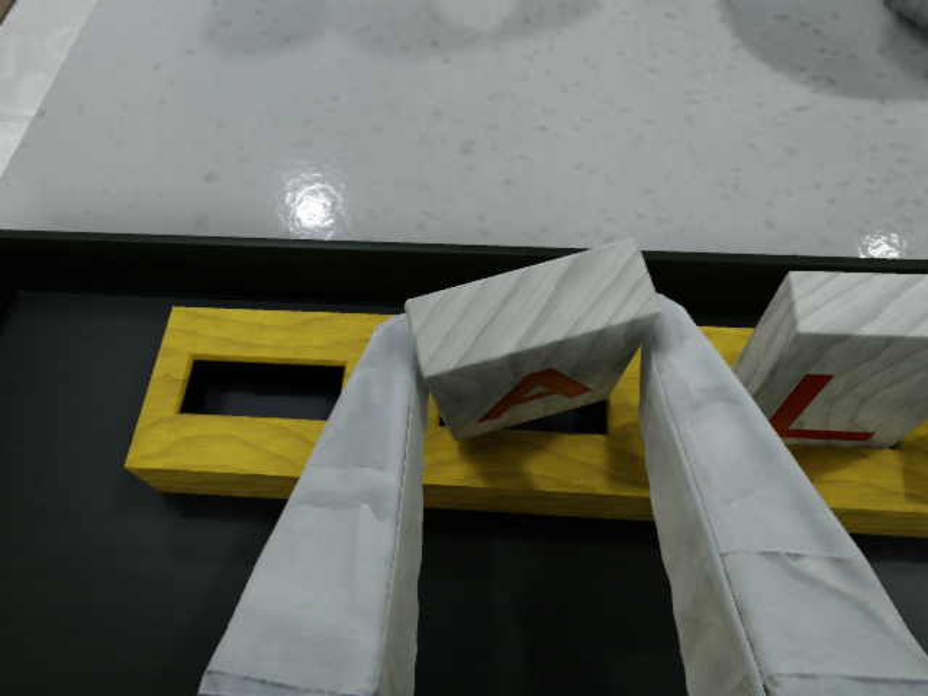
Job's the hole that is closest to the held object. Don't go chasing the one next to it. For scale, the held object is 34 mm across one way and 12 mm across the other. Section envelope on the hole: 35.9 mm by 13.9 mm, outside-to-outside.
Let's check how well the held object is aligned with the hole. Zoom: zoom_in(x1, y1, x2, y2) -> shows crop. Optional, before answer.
zoom_in(360, 40, 770, 450)
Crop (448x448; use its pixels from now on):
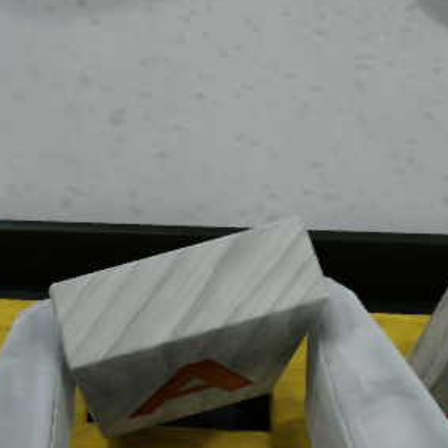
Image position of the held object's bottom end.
[179, 386]
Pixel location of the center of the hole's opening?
[178, 393]
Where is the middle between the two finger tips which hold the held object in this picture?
[188, 328]
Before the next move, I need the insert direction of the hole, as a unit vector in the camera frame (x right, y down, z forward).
[0.06, 0.47, 0.88]
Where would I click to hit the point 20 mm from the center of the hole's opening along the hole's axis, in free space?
[180, 346]
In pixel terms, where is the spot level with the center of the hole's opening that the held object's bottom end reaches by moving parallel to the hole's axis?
[178, 395]
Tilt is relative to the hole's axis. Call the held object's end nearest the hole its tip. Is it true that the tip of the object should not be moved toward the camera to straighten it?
No
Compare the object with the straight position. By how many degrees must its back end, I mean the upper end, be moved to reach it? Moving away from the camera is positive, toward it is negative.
+12°
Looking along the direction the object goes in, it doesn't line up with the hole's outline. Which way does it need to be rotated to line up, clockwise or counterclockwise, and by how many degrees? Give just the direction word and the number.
clockwise 19
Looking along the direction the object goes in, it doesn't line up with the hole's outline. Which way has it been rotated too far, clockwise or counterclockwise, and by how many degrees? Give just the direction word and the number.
counterclockwise 19
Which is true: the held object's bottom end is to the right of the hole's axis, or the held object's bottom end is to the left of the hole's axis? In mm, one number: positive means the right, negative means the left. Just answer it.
0.0
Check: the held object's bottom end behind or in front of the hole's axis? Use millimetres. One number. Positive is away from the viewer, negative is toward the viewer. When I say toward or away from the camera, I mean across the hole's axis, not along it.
-0.4
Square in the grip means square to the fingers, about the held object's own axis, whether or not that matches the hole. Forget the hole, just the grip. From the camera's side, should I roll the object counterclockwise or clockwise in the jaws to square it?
clockwise
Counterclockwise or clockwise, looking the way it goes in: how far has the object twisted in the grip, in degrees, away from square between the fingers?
counterclockwise, 15 degrees
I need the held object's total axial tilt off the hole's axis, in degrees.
12
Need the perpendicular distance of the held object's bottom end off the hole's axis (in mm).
0.4
